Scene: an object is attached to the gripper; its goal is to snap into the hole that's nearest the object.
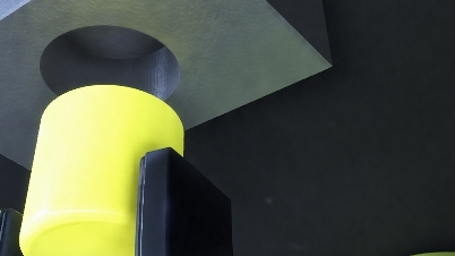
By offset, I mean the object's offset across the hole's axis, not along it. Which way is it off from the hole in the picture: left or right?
Right
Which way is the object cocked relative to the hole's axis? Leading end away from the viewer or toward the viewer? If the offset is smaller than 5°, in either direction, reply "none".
none
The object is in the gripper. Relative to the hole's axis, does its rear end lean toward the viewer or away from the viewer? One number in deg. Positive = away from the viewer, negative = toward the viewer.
-4
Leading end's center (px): (112, 131)
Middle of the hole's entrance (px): (109, 72)
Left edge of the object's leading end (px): (40, 124)
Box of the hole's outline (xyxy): [39, 25, 180, 113]
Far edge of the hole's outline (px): (106, 113)
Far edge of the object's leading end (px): (108, 172)
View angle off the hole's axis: 52°
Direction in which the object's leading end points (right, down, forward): [0.05, -0.72, 0.69]
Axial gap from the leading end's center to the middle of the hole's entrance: 16.1 mm
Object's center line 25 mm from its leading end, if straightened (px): (102, 240)
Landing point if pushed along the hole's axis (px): (117, 73)
